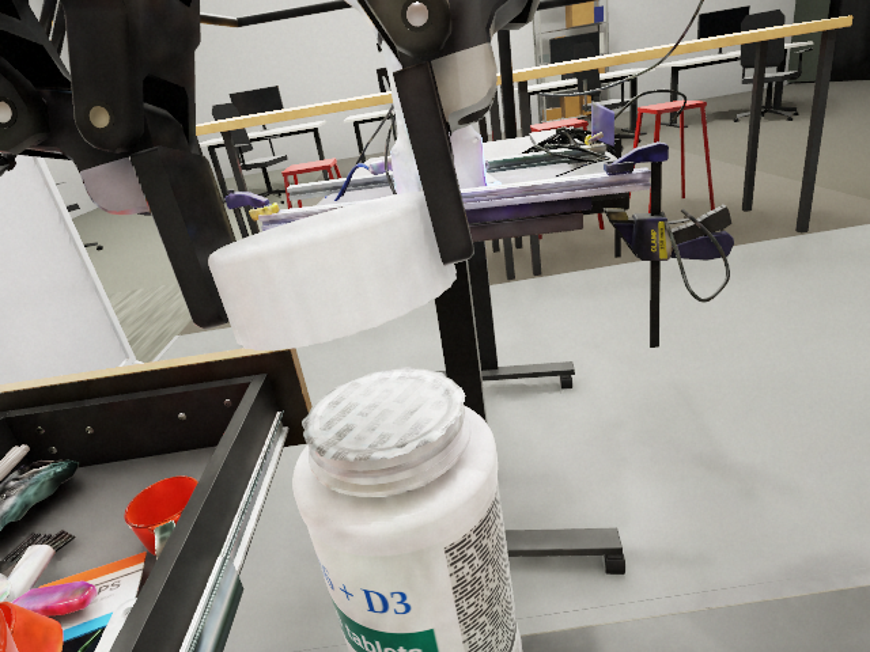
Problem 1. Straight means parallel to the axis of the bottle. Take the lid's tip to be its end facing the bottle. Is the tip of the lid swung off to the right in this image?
Yes.
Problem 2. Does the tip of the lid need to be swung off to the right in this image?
No.
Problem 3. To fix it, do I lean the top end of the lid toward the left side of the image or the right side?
Right side
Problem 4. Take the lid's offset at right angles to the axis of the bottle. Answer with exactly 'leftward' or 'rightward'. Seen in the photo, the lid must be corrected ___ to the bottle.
rightward
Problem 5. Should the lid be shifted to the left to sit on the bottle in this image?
No
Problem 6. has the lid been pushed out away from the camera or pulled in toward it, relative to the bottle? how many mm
pushed out away from the camera, 2 mm
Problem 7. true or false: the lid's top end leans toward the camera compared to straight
false
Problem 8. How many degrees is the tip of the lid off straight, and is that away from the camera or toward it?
7°, toward the camera
